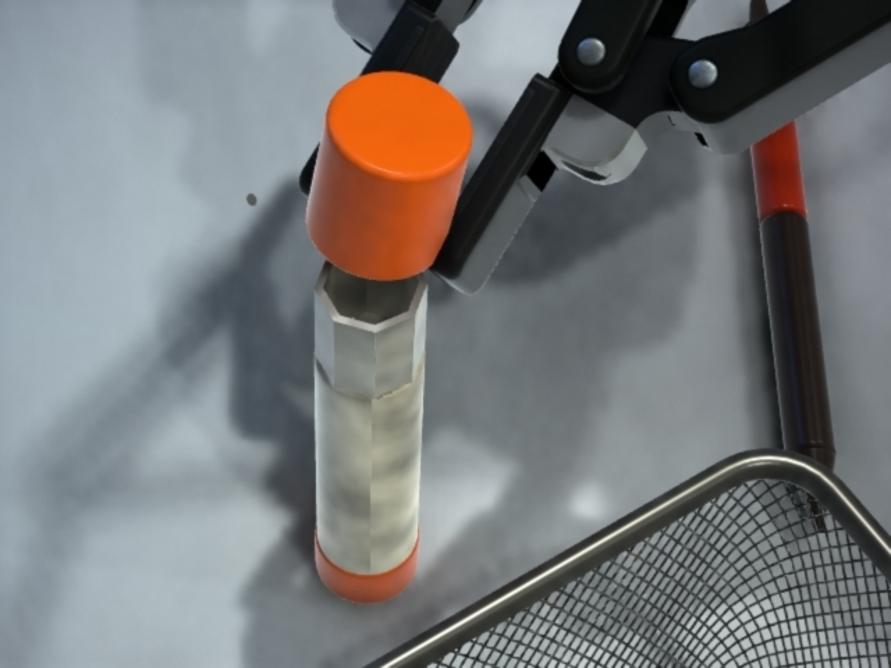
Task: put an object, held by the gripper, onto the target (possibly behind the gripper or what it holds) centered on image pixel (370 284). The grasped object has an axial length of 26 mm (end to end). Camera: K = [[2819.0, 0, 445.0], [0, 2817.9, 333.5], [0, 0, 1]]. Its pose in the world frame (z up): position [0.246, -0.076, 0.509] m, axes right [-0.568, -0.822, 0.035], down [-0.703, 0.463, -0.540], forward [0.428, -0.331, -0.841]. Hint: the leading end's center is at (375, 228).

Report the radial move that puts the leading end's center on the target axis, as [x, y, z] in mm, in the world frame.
[-6.9, 5.6, 0.0]

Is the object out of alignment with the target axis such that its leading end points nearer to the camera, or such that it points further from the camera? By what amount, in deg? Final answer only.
7 degrees nearer

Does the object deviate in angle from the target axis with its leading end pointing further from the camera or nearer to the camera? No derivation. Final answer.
nearer

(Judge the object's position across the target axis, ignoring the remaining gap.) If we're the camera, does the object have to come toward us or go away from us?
toward us

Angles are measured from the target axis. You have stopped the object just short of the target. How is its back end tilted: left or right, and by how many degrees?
Right, 8°

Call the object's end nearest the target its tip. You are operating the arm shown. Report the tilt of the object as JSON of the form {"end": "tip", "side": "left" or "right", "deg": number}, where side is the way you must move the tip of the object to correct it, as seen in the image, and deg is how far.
{"end": "tip", "side": "right", "deg": 8}

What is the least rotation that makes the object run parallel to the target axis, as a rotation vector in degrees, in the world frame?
[-10, -1, 0]

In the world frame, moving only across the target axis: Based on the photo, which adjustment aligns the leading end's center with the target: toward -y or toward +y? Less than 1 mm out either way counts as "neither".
+y

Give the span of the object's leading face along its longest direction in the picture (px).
143

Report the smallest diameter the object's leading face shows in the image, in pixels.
105

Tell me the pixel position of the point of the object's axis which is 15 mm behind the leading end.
(389, 169)

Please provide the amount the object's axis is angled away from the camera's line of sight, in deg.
42

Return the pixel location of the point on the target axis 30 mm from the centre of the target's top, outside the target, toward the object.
(373, 181)

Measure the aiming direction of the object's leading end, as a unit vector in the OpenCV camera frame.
[-0.17, 0.63, 0.76]

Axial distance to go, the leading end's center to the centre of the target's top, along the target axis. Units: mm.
3.8 mm

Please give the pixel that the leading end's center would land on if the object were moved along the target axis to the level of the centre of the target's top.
(375, 241)

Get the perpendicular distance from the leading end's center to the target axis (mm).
8.9

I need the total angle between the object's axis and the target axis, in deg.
11
